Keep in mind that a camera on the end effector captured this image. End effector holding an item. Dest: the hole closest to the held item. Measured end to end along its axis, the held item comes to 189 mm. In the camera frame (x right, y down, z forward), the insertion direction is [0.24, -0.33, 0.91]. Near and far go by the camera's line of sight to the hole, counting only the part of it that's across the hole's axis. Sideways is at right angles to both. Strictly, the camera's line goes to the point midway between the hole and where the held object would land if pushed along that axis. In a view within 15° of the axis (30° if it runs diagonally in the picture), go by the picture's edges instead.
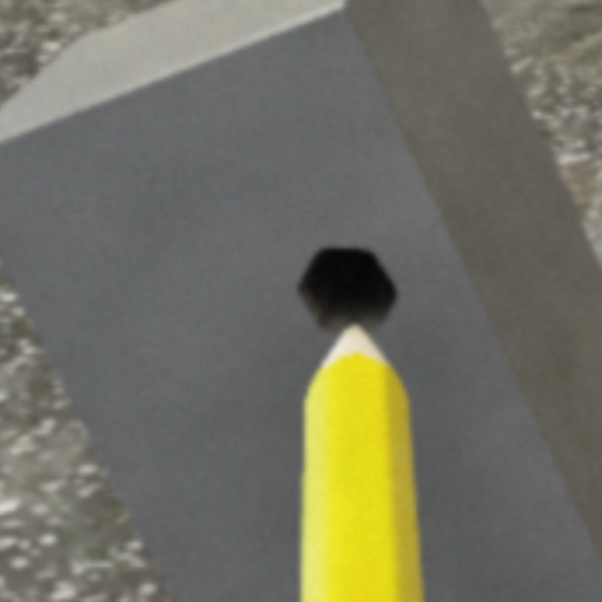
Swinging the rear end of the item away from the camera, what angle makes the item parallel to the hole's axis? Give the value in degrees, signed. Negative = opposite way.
+9
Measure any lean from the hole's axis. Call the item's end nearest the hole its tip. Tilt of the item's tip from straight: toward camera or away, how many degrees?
Away, 9°
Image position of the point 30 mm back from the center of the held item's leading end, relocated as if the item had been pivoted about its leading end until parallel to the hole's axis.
(246, 506)
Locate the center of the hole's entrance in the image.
(347, 291)
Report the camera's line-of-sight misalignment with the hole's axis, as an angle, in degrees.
28°
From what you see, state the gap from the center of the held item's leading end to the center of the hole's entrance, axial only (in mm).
11.1 mm
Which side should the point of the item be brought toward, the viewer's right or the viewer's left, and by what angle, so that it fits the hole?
The viewer's right, 12°
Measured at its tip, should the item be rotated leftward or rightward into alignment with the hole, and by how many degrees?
Rightward, 12°
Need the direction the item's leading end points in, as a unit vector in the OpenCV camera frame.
[-0.01, -0.31, 0.95]
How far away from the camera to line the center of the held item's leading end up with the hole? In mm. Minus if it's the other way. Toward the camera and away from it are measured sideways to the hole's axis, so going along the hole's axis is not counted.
+3.8
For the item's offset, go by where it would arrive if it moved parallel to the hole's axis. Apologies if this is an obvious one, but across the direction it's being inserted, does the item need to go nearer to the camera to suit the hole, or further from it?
further
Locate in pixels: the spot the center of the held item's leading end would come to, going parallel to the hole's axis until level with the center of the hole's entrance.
(387, 267)
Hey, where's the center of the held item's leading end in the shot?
(354, 323)
